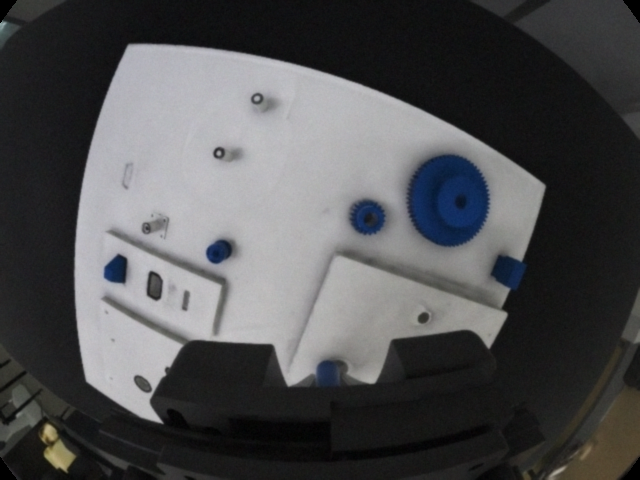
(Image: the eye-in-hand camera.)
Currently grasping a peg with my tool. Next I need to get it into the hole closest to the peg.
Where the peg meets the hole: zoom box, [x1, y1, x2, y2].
[280, 320, 380, 420]
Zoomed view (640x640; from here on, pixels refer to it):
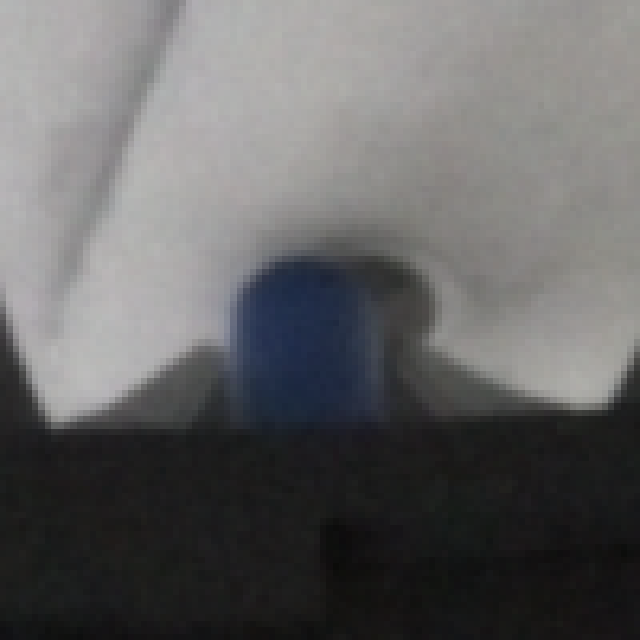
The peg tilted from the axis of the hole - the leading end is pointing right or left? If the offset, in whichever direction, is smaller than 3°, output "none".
none
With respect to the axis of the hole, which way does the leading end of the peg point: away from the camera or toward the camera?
Away
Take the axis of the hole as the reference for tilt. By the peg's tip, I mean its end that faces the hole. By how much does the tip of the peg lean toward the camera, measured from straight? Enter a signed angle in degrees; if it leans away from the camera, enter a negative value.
-13.8°
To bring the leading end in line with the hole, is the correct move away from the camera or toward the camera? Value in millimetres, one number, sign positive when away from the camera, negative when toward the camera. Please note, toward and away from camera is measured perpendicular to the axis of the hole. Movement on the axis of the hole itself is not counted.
3.0
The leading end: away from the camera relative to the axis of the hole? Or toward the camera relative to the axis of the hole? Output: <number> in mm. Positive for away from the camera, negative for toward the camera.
-3.0
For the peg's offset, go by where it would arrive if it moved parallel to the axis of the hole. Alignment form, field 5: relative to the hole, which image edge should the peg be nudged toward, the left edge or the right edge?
Right edge
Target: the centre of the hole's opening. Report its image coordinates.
(361, 315)
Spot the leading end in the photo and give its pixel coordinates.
(303, 319)
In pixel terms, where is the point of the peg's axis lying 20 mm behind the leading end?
(305, 398)
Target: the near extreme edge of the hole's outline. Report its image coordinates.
(359, 256)
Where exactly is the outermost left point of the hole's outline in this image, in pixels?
(286, 318)
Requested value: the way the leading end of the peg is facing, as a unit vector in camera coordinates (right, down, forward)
[0.01, 0.06, 1.00]
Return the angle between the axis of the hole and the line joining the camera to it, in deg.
38.1°
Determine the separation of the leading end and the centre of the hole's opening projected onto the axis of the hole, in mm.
4.1 mm
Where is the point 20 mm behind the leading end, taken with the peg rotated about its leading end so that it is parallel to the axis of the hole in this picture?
(305, 435)
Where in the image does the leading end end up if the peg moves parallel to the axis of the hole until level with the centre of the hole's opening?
(302, 298)
